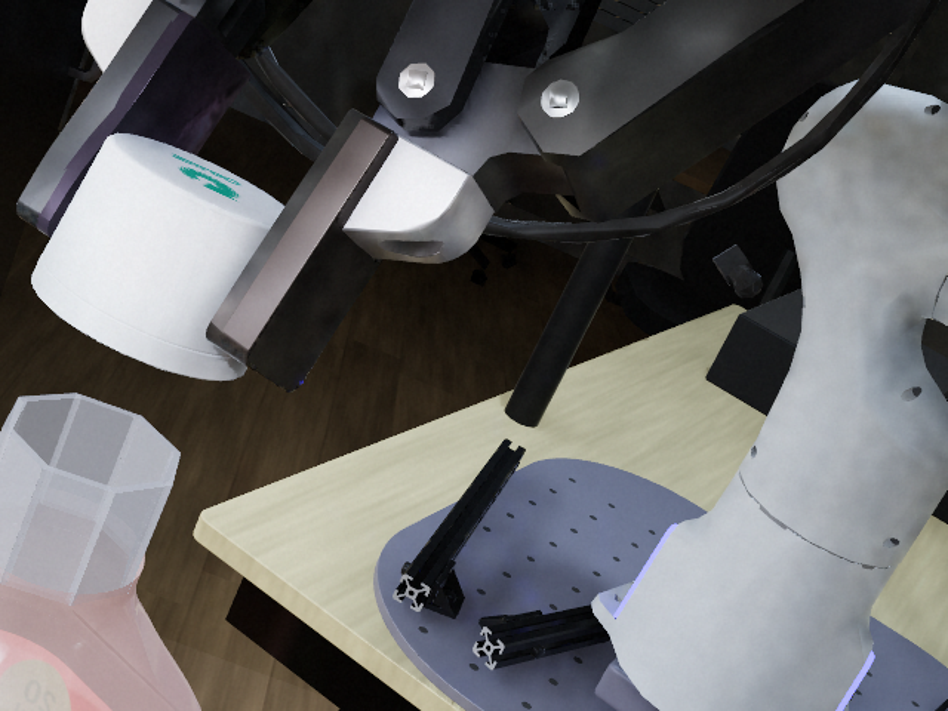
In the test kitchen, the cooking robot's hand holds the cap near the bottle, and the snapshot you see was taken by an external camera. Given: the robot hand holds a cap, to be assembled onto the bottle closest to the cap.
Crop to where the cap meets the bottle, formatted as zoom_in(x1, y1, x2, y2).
zoom_in(0, 70, 560, 630)
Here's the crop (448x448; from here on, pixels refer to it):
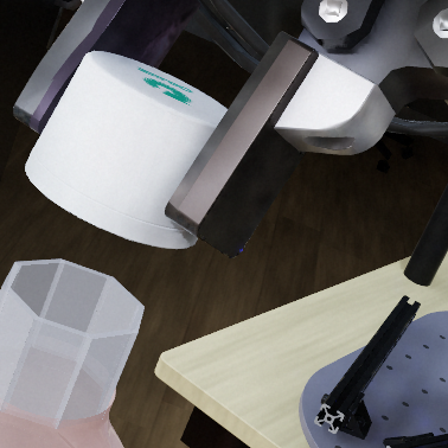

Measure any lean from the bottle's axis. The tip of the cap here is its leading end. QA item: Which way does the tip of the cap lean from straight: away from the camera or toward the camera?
The tip leans 6° toward the camera.

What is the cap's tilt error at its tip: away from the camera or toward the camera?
The tip is off by 6° toward the camera.

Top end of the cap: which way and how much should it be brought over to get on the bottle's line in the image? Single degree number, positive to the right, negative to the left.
-4°

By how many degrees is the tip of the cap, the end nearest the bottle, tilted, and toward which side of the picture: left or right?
4° to the left

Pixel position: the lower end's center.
(112, 203)

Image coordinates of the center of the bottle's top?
(75, 296)

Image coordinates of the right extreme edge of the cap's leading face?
(196, 240)

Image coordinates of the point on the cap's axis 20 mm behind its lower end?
(159, 105)

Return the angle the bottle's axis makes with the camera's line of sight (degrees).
62°

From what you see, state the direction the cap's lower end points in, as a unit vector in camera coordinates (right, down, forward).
[-0.46, 0.86, 0.21]

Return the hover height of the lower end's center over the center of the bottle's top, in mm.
20.4 mm

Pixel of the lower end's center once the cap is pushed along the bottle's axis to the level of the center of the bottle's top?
(76, 297)

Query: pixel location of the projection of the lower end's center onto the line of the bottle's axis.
(111, 202)

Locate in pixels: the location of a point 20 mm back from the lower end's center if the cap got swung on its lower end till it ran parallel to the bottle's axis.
(150, 105)
